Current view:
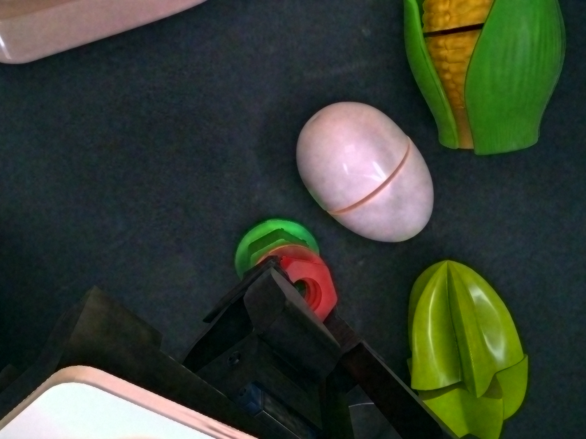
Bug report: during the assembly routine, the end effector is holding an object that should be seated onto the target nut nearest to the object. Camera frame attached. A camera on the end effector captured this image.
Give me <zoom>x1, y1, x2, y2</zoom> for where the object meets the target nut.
<zoom>220, 210, 400, 390</zoom>
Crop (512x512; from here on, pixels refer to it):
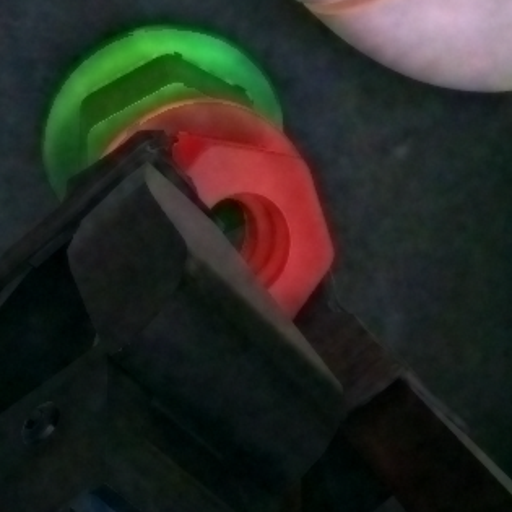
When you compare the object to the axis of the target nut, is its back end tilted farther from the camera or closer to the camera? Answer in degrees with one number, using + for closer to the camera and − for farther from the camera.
12
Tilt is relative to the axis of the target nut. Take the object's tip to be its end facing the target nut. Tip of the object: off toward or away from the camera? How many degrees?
Away, 12°
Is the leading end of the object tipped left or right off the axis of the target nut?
left
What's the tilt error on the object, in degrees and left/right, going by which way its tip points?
22° left
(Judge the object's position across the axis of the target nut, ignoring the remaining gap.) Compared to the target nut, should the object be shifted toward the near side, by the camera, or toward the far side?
Toward the near side, 3 mm.
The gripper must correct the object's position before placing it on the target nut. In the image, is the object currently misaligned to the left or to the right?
To the right
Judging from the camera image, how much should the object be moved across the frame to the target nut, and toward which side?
1 mm toward the left
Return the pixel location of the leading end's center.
(195, 230)
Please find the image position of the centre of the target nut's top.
(174, 176)
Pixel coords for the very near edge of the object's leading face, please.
(148, 110)
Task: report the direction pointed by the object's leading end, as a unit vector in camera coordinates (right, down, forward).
[-0.44, -0.04, 0.90]
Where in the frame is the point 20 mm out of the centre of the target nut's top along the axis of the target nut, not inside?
(195, 246)
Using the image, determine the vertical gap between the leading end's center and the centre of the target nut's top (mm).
11 mm
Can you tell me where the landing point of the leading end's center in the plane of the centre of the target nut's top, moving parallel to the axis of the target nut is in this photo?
(184, 193)
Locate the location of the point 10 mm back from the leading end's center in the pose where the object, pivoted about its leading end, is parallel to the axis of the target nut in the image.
(207, 268)
